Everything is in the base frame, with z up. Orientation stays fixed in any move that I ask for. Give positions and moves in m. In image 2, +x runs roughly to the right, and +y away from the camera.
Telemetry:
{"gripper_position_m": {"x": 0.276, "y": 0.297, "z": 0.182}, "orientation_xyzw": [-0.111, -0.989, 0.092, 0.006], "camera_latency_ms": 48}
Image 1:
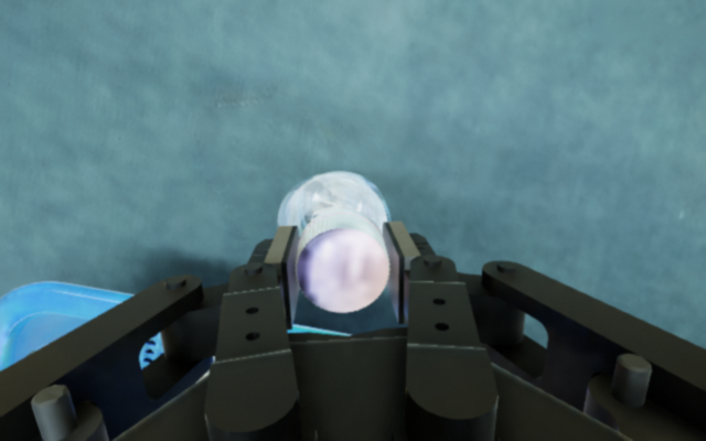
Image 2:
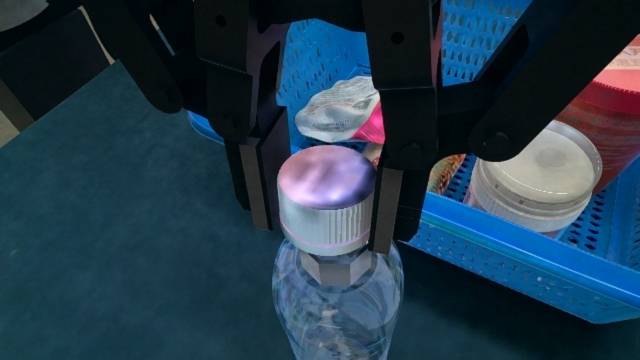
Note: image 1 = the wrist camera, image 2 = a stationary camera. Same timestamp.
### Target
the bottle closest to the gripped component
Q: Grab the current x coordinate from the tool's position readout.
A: 0.276 m

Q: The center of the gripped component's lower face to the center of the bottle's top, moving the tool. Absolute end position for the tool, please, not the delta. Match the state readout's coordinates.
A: {"x": 0.278, "y": 0.295, "z": 0.178}

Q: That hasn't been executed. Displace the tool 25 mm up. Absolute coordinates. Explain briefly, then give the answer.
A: Now at {"x": 0.276, "y": 0.297, "z": 0.182}
Move by {"x": 0.000, "y": 0.000, "z": 0.025}
x: 0.276 + 0.000 = 0.276
y: 0.297 + 0.000 = 0.297
z: 0.182 + 0.025 = 0.207
Answer: {"x": 0.276, "y": 0.297, "z": 0.207}
